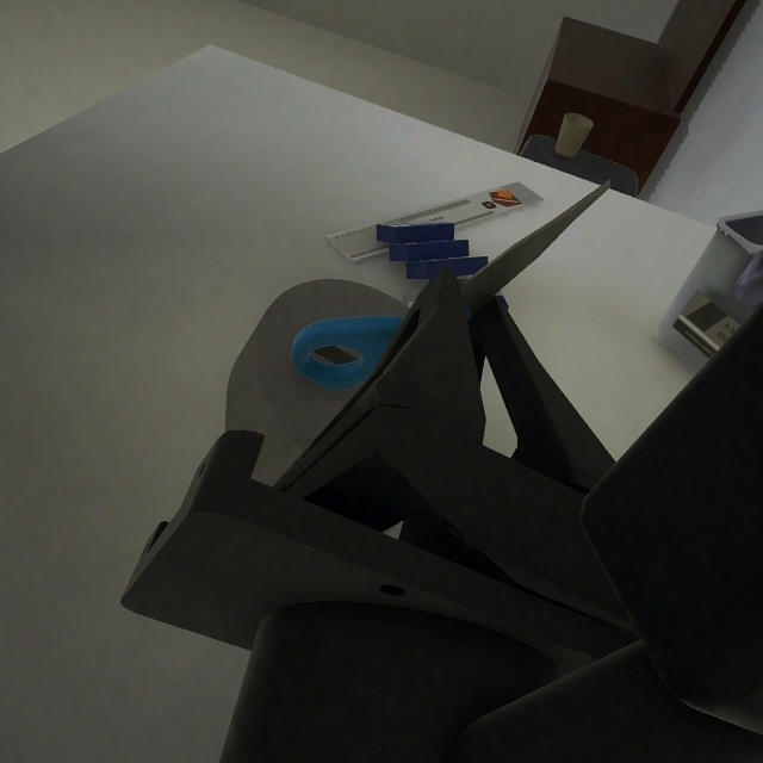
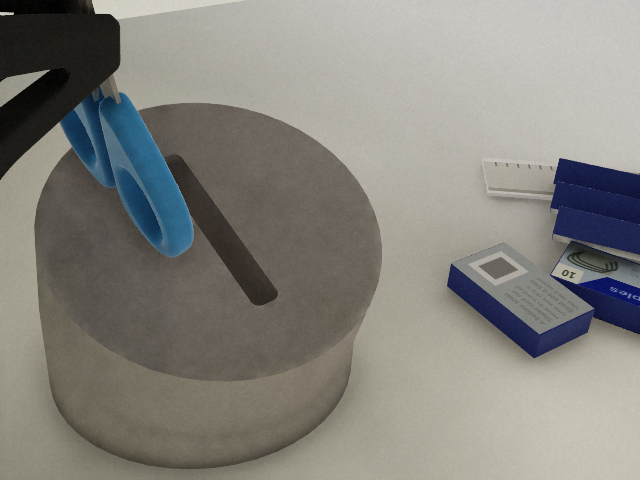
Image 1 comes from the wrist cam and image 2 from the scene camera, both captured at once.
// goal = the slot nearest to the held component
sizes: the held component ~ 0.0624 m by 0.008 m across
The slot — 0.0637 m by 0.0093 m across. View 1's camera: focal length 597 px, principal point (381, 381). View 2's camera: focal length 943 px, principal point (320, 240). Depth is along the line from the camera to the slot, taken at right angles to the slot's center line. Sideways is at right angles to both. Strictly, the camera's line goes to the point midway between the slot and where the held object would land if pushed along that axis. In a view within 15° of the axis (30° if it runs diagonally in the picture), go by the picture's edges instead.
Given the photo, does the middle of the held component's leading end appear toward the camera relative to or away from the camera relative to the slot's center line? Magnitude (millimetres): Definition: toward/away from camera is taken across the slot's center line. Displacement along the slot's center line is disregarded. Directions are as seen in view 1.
Toward, 26.5 mm
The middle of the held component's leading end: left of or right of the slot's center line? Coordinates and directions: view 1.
Left
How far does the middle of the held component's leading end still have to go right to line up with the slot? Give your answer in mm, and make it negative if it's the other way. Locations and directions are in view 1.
2.7
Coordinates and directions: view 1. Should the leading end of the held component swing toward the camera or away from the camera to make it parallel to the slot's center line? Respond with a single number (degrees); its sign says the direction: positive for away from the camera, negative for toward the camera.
-11
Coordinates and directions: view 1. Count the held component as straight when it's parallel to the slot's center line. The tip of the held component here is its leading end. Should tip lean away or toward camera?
toward
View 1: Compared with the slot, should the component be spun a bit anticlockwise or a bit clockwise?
clockwise
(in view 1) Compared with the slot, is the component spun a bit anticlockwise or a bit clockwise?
anticlockwise
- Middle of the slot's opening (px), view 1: (374, 376)
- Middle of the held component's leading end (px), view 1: (352, 391)
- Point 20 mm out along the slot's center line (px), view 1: (398, 352)
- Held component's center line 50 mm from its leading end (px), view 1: (415, 339)
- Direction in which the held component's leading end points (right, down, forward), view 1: [-0.45, 0.35, 0.82]
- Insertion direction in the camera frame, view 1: [-0.50, 0.51, 0.70]
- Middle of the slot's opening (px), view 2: (214, 226)
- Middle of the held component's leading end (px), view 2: (130, 201)
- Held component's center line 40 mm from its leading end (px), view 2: (108, 118)
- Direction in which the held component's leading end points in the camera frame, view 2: [-0.03, 0.51, 0.86]
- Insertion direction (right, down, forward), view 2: [-0.20, 0.59, 0.78]
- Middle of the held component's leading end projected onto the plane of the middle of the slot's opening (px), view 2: (128, 225)
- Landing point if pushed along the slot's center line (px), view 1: (338, 405)
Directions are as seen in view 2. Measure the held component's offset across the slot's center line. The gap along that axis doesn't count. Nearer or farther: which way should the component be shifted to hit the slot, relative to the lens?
Farther
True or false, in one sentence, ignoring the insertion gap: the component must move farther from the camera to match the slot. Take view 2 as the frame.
True, it must move farther from the camera.
